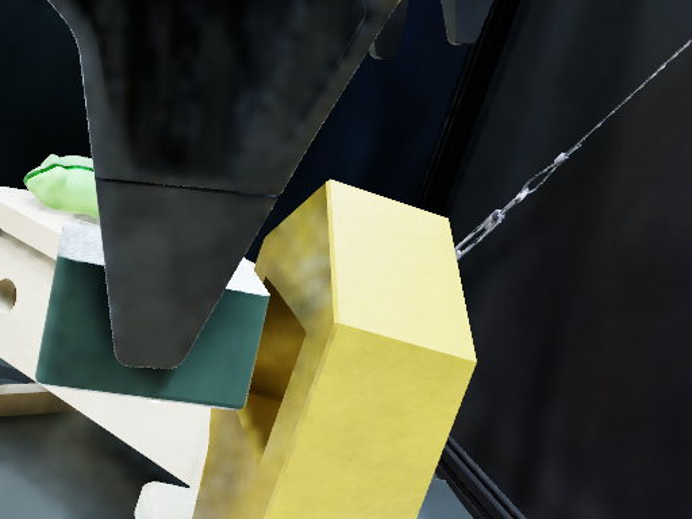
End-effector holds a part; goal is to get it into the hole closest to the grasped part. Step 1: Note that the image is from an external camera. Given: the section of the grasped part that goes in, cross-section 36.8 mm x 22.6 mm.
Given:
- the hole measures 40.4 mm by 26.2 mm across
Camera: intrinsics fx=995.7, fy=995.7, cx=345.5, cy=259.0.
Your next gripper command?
Swing the part's back end 6° toward the top of the picture and 3° to the near side, pivoting on its leading end. Move the part 5.6 mm toward the bottom of the picture. Then push it straight in.

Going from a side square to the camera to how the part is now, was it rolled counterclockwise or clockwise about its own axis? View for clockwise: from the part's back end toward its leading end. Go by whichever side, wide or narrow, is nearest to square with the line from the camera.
Clockwise

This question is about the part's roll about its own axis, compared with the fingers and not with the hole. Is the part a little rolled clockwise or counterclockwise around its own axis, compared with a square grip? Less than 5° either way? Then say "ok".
ok

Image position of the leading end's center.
x=246, y=328

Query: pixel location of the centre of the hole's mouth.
x=262, y=362

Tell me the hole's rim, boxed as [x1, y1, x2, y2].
[226, 274, 307, 468]

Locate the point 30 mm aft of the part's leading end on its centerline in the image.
x=88, y=303

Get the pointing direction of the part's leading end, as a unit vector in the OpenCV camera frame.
[0.95, 0.18, 0.27]

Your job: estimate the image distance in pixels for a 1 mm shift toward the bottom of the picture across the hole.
5.2

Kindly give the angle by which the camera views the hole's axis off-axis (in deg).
75°

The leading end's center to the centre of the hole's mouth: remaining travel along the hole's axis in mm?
4.9 mm

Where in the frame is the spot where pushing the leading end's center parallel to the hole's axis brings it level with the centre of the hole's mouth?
x=270, y=334

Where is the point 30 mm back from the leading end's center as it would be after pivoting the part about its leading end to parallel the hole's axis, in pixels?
x=93, y=286
